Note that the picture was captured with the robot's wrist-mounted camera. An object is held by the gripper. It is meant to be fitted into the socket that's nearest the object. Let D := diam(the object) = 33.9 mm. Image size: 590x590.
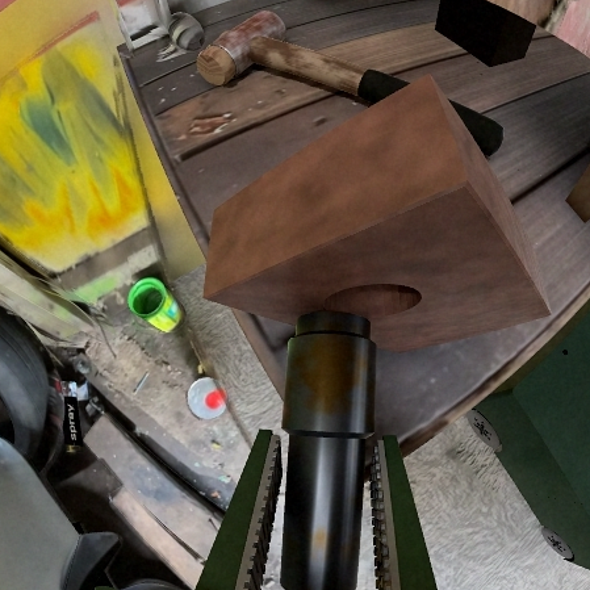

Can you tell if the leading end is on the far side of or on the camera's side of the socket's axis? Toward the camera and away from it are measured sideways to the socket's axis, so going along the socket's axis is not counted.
Far side
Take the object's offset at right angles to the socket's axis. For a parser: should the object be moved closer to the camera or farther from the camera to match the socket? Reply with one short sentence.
It should be moved closer to the camera.
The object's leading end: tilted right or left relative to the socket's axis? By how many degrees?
Right, 5°
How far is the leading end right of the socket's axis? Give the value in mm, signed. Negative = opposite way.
-15.2
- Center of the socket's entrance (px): (372, 303)
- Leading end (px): (333, 318)
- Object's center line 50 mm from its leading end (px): (327, 447)
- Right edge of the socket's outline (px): (421, 299)
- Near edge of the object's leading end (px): (331, 306)
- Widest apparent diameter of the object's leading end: 69 px
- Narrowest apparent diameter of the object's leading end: 21 px
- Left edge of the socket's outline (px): (323, 306)
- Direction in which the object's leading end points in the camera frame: [0.06, -0.90, 0.44]
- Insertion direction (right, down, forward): [-0.03, -0.90, 0.43]
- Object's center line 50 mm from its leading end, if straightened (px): (338, 447)
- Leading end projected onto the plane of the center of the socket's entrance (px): (333, 312)
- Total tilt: 5°
